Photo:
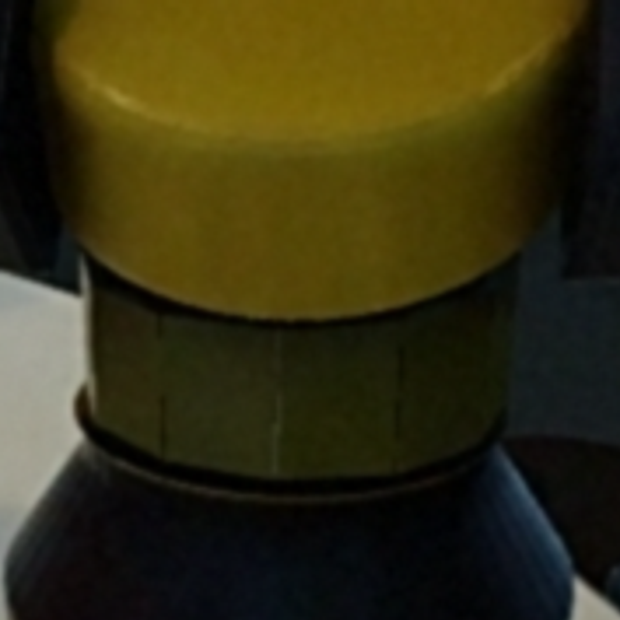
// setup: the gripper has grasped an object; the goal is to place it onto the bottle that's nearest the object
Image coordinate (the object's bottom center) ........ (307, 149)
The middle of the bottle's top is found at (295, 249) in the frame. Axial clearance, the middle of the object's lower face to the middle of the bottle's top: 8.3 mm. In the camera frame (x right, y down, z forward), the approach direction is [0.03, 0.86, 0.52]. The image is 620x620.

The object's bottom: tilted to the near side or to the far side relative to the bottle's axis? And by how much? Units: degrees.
23° to the far side
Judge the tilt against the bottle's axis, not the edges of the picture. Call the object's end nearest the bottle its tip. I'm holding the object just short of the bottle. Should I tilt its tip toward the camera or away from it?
Toward the camera.
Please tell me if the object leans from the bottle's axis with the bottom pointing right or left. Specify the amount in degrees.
2° right
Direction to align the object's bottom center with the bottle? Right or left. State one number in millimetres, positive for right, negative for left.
-0.7
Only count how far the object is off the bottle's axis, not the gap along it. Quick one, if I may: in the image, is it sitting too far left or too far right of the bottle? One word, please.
right
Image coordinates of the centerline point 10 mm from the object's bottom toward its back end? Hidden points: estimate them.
(306, 39)
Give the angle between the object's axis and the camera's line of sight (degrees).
52
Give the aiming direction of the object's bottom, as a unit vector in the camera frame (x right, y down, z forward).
[0.12, 0.59, 0.80]
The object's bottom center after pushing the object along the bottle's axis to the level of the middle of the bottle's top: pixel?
(303, 250)
